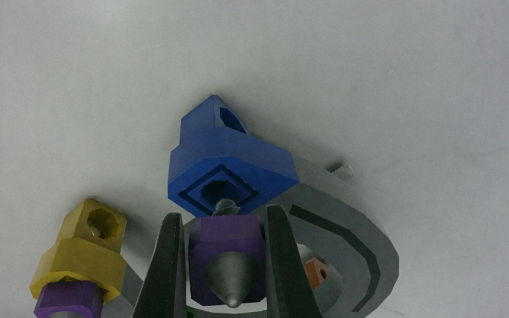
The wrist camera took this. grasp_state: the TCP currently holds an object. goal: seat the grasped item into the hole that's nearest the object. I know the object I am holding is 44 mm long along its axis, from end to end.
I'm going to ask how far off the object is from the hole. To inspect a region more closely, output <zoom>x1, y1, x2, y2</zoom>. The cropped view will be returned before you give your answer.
<zoom>150, 140, 300, 290</zoom>
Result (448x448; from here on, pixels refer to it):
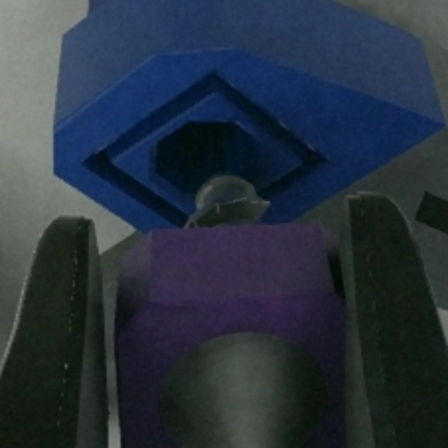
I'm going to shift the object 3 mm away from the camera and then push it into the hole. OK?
No. That move goes the wrong way. Tilt the object's rear end 17° away from the camera, pivoting on its leading end. Shift the object 3 mm towards the camera. Then guide it straight in.
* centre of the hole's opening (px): [208, 163]
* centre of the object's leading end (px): [225, 189]
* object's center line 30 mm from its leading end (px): [240, 367]
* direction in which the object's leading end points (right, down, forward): [-0.12, -0.41, 0.91]
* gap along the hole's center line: 2 mm
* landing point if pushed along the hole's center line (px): [224, 177]
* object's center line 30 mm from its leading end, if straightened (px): [242, 432]
